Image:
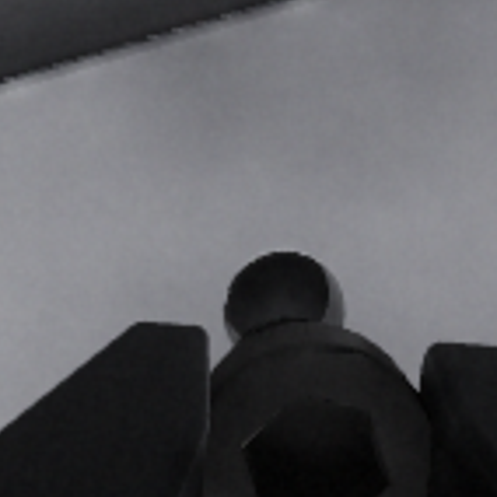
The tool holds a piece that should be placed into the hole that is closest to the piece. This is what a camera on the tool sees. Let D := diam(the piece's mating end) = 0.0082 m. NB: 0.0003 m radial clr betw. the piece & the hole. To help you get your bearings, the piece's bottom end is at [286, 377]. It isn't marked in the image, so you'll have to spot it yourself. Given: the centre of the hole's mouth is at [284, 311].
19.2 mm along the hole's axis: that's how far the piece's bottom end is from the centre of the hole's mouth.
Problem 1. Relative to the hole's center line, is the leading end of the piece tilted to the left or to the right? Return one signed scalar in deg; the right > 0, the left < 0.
0
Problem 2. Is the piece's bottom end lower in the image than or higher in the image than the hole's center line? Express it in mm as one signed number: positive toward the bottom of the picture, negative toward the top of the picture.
2.4
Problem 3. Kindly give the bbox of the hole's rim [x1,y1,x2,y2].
[225, 251, 343, 370]
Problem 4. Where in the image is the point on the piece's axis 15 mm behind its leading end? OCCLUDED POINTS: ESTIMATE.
[300, 418]
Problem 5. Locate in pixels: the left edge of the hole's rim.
[224, 311]
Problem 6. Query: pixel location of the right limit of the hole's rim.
[344, 310]
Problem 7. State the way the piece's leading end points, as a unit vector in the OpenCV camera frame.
[-0.03, -0.04, 1.00]
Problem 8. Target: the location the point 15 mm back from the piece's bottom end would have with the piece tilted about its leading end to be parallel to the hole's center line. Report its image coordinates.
[301, 412]
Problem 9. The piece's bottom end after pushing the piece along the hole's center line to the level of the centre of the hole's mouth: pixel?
[271, 343]
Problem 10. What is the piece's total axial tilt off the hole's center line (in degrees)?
1
